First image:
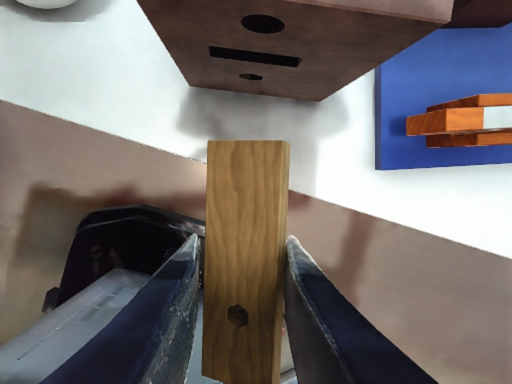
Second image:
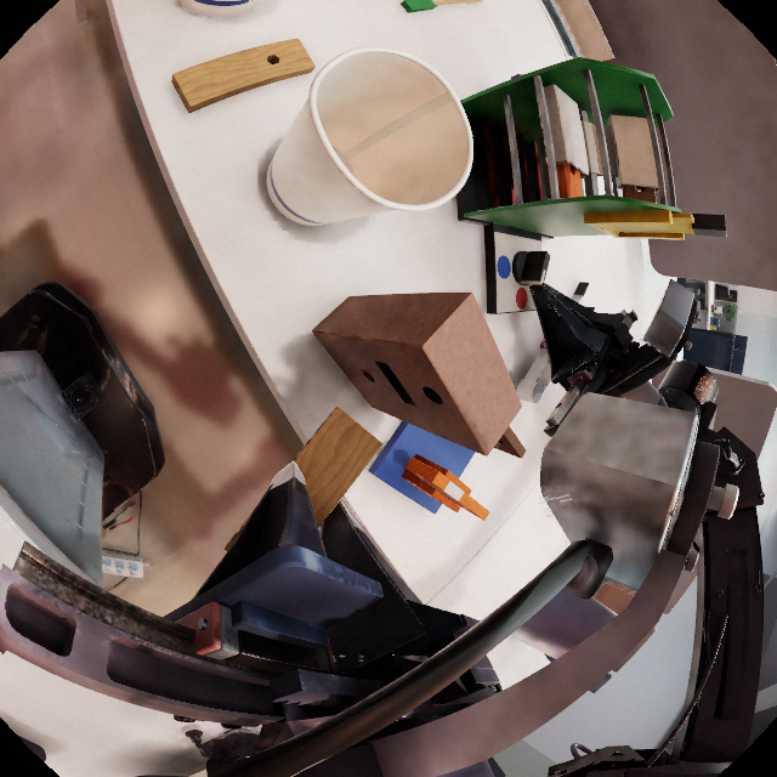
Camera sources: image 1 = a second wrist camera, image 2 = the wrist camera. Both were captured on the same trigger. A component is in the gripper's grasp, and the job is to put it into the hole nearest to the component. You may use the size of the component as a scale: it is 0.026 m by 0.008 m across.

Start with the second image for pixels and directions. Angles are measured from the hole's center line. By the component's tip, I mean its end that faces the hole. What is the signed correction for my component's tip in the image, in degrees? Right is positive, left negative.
4°
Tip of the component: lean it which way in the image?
Right
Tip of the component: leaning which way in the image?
Left
